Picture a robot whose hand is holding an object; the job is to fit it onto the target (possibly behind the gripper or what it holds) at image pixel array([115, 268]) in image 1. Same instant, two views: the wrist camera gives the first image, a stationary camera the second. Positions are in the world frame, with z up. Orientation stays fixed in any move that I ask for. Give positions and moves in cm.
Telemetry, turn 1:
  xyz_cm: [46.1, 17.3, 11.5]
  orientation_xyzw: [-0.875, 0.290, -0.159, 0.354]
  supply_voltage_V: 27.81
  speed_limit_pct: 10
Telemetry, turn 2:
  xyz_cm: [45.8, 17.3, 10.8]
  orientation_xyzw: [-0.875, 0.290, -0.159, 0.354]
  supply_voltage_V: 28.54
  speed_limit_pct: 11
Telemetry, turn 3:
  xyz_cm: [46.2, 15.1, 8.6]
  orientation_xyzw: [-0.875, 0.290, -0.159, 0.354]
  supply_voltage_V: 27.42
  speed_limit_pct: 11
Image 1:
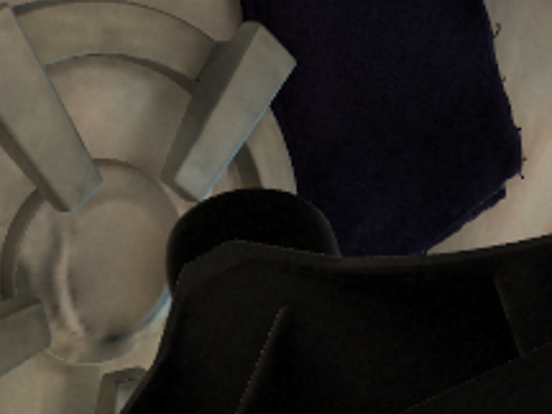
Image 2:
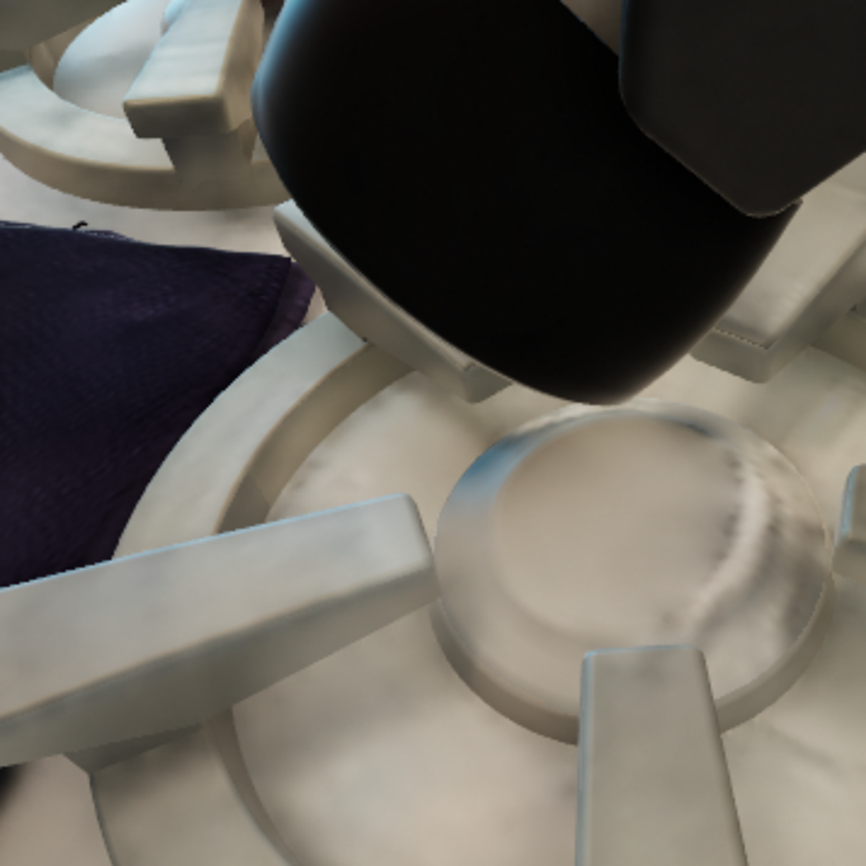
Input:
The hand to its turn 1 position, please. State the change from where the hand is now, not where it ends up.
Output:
[-0.1, 2.2, 2.9]
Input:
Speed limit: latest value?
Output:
11%
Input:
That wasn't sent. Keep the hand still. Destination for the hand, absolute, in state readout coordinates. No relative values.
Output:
[46.2, 15.1, 8.6]
